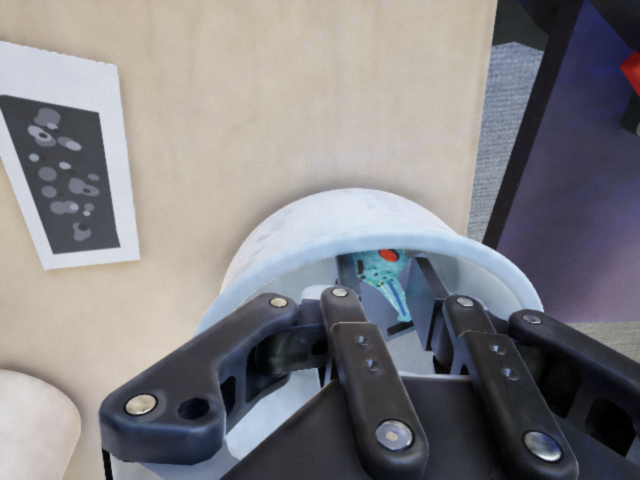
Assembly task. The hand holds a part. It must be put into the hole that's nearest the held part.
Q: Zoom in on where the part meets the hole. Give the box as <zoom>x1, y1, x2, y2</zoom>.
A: <zoom>310, 220, 450, 360</zoom>
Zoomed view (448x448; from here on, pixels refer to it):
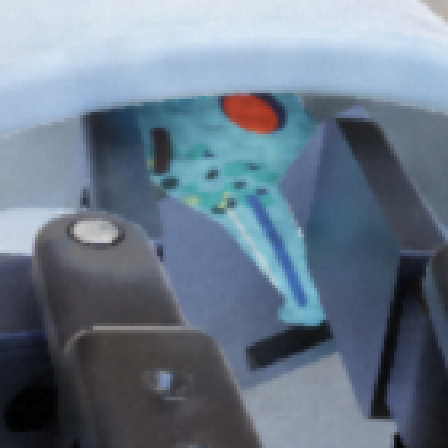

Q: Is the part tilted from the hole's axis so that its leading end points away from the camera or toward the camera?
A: away

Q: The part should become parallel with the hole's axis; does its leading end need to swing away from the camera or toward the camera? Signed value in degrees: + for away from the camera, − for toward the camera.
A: -3.6

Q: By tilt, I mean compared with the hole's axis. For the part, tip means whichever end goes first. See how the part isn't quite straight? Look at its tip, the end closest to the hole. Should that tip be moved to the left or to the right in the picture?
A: Right

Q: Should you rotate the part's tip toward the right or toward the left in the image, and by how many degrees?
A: Toward the right, 5.9°

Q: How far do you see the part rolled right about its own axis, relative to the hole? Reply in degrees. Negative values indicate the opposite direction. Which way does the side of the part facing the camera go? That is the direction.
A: -1.0
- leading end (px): (317, 321)
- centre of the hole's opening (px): (308, 334)
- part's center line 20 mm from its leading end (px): (267, 234)
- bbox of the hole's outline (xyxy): [245, 294, 375, 373]
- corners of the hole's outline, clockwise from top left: (245, 347), (368, 294), (375, 320), (249, 373)
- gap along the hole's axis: 1.4 mm
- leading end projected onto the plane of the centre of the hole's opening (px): (322, 327)
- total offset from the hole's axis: 2.3 mm
